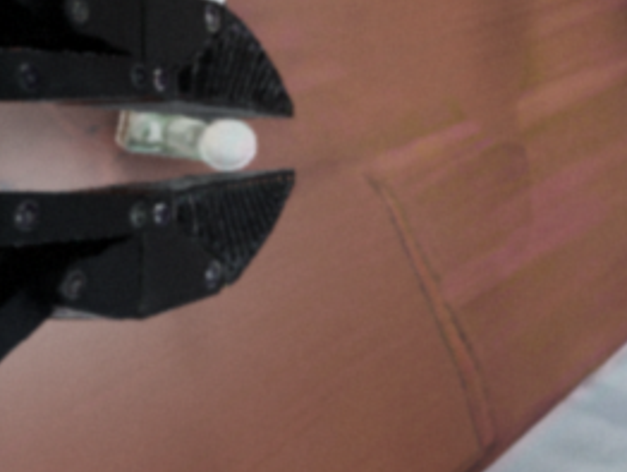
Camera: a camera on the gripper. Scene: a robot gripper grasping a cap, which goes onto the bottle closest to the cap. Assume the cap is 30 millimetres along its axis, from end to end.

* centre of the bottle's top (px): (199,138)
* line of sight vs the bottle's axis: 15 degrees
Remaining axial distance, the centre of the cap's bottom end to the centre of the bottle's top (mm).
Can't tell exactly at this size: roughly 20 to 46 mm. A closer look would help.
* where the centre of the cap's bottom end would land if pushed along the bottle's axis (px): (200,138)
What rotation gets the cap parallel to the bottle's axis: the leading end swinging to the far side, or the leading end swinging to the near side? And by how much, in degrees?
near side, 15 degrees
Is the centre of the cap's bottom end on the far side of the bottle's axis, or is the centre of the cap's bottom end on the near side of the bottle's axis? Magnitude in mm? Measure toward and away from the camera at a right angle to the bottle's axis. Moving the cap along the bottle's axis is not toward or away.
0 mm
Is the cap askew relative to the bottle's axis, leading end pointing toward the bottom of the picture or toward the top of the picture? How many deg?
down, 1 degree
